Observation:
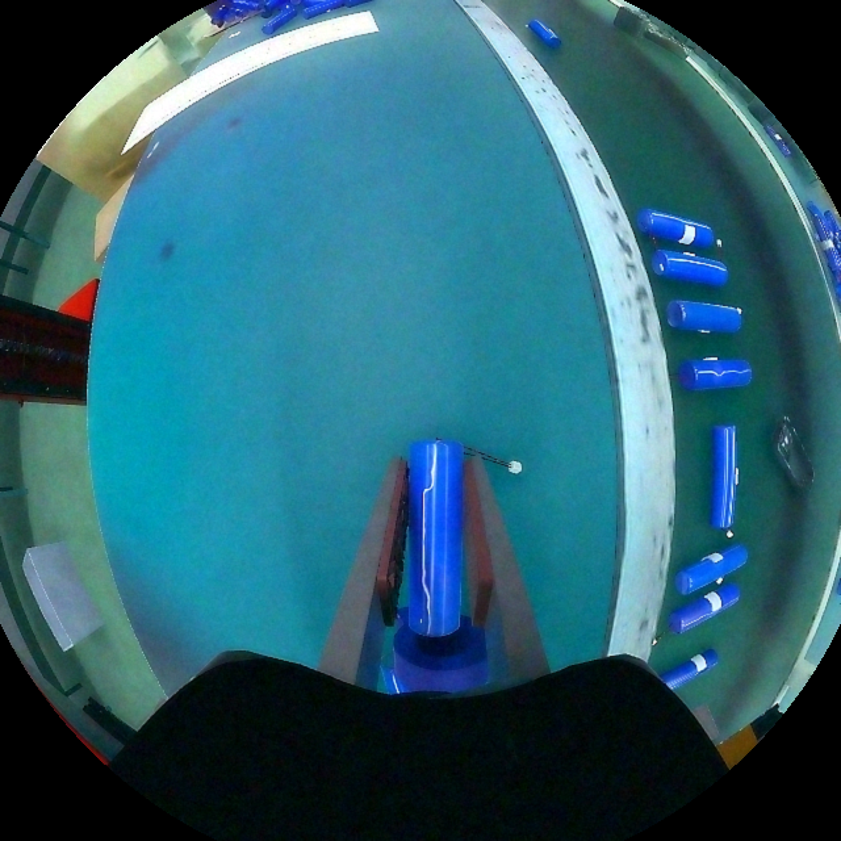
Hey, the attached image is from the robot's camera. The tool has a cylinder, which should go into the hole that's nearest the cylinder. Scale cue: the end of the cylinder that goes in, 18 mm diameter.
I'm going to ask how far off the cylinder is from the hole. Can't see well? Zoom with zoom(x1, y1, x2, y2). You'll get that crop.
zoom(220, 410, 570, 760)
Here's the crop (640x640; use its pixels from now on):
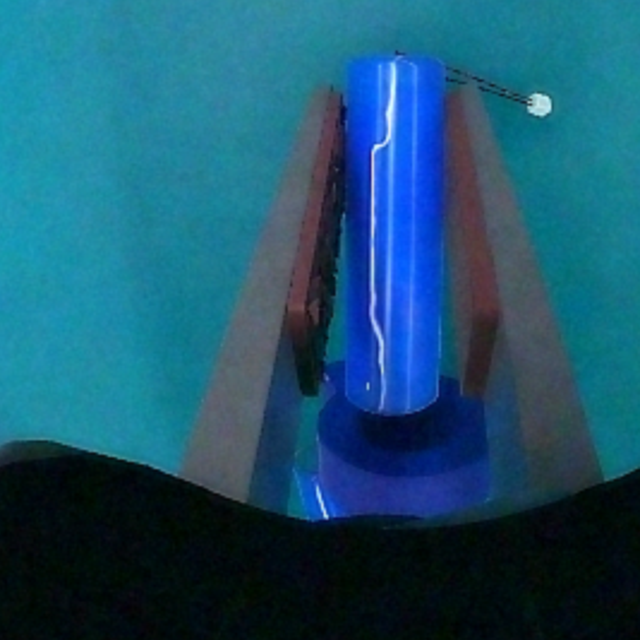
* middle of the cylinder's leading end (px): (391, 396)
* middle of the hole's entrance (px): (409, 419)
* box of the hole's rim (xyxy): [356, 390, 463, 451]
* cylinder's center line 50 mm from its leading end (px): (395, 151)
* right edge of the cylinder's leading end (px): (438, 396)
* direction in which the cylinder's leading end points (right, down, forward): [-0.01, 0.99, -0.16]
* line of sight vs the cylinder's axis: 62.6°
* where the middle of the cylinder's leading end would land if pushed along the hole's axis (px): (391, 437)
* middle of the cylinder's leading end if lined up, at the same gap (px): (410, 379)
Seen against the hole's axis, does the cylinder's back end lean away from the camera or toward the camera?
away
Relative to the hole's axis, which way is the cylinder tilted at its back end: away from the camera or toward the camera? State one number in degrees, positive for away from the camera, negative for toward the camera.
8.4
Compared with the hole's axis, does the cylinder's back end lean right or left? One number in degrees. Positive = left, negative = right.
-1.0
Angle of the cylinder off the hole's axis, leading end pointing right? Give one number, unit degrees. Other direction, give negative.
-1.0
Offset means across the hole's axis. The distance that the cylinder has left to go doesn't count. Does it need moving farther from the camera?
Yes.
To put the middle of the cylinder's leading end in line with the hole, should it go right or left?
right
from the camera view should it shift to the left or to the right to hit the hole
to the right
